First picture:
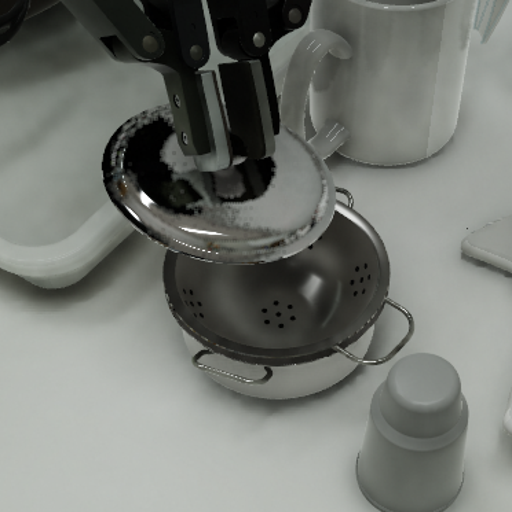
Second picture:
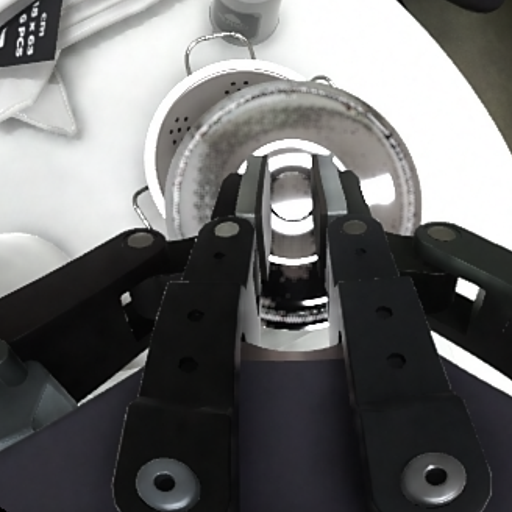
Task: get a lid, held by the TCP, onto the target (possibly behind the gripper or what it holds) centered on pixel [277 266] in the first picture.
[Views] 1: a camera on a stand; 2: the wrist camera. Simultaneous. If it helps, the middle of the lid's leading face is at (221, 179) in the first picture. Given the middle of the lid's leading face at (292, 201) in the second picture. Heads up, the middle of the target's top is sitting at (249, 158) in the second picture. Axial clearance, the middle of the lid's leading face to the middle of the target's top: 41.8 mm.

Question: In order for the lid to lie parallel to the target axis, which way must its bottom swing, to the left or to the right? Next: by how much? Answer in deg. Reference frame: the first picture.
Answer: Right, 12°

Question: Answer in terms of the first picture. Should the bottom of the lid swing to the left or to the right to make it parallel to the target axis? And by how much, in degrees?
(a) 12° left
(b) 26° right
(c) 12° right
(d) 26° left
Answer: c

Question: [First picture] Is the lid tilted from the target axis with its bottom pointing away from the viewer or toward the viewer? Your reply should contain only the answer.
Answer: Toward

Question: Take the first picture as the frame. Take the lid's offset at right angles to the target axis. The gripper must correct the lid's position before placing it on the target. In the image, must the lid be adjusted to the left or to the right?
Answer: To the right

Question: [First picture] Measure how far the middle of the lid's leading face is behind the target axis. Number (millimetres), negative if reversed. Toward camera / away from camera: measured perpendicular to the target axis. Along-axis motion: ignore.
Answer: 12.5

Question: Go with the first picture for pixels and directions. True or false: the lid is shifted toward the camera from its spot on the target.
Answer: False
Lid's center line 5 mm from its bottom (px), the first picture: (223, 170)
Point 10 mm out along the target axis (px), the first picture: (276, 251)
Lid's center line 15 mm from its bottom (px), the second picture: (292, 197)
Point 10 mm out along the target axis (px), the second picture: (251, 155)
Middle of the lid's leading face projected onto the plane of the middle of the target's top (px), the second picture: (276, 203)
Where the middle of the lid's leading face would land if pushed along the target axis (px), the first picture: (227, 248)
